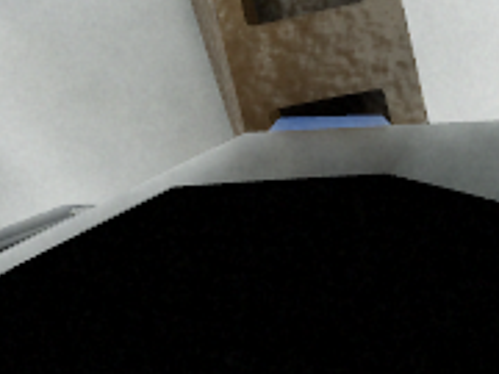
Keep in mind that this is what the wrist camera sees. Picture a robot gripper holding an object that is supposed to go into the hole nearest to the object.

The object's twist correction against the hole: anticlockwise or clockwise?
The twist correction is anticlockwise.
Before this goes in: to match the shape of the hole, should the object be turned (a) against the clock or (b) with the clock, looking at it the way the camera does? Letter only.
a
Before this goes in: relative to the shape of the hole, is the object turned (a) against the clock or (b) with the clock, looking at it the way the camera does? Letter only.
b
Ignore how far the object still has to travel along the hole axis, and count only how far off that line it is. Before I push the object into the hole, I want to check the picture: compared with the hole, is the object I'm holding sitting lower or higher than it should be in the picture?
lower
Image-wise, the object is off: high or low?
Low
